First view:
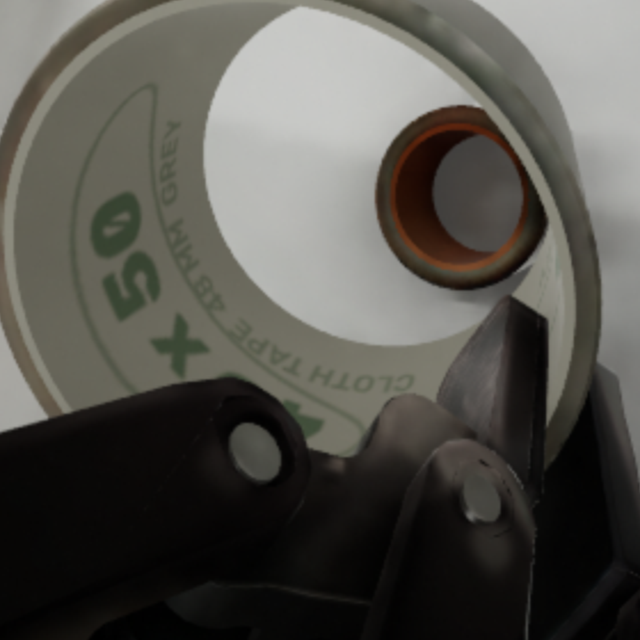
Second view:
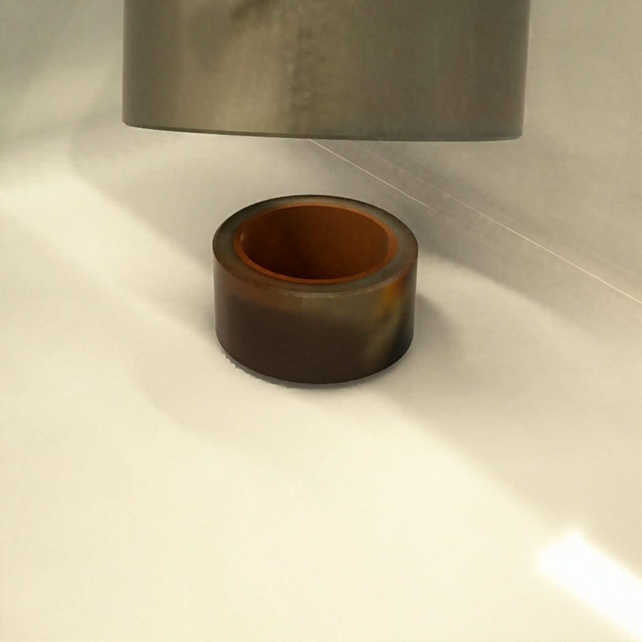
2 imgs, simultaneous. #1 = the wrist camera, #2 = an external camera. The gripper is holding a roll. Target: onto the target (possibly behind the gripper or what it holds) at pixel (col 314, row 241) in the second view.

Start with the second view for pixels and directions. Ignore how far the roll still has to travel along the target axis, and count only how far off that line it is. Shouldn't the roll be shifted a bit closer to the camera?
No
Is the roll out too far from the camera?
No
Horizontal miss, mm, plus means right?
2 mm
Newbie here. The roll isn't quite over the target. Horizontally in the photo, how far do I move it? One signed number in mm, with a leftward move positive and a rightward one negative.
+2 mm
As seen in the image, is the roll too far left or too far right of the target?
Too far right
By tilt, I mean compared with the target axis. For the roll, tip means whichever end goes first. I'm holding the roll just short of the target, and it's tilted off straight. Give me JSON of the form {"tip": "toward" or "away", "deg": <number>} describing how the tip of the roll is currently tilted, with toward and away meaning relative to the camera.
{"tip": "toward", "deg": 23}
